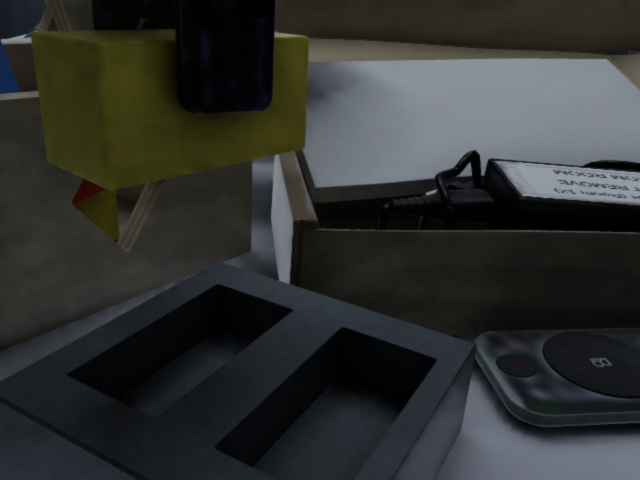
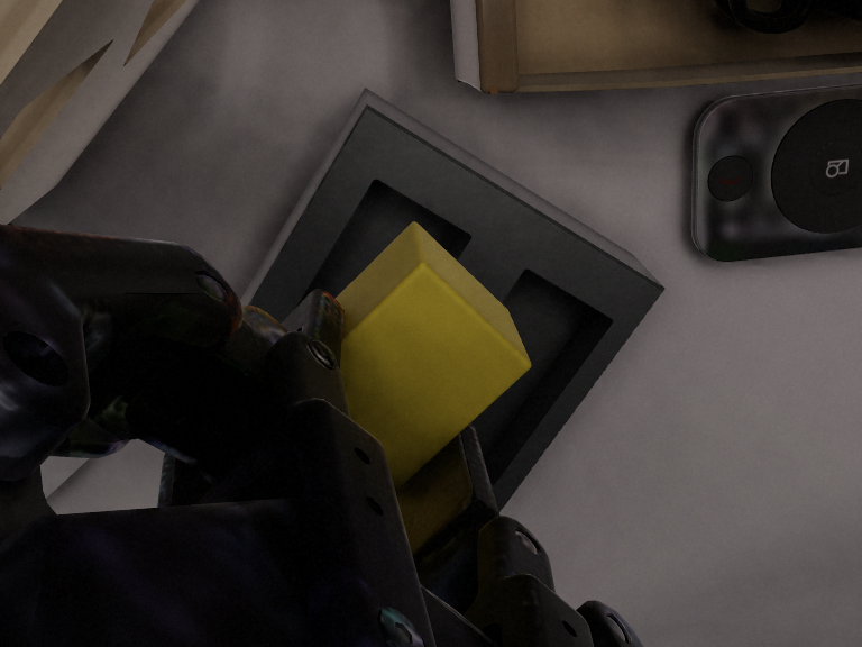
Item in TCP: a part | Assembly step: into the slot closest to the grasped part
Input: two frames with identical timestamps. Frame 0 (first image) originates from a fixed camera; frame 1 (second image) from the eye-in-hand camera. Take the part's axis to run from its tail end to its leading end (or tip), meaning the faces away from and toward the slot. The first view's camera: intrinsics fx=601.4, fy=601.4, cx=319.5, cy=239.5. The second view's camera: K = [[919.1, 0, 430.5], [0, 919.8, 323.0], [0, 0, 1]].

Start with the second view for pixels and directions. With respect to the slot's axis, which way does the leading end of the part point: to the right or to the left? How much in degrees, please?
1° right
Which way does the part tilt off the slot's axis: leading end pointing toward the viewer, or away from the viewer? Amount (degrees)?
1° away
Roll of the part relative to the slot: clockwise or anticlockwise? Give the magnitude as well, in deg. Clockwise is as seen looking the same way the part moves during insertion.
13° clockwise
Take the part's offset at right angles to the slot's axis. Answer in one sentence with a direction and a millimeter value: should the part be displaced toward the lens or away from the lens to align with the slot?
It should be displaced 6 mm away from the lens.
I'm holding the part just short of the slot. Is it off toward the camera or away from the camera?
It's off toward the camera.
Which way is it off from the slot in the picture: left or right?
Left
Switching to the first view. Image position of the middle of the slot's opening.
x=191, y=338
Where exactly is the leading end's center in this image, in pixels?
x=186, y=155
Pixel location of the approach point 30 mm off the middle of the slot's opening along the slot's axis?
x=188, y=239
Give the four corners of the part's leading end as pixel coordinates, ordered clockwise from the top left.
x=46, y=163, x=238, y=130, x=306, y=149, x=109, y=192
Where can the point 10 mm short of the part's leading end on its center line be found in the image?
x=184, y=115
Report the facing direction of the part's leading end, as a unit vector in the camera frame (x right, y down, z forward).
[-0.04, 0.92, 0.38]
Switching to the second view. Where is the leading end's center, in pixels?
x=363, y=361
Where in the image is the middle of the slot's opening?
x=364, y=302
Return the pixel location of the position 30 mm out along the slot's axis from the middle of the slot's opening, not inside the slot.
x=366, y=347
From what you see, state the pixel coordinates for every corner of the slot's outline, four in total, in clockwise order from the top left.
x=374, y=177, x=473, y=236, x=355, y=415, x=260, y=366
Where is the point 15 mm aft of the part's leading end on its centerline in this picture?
x=364, y=392
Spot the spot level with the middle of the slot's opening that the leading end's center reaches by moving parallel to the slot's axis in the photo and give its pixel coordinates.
x=361, y=282
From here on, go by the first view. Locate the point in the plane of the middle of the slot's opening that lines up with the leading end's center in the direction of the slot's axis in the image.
x=192, y=328
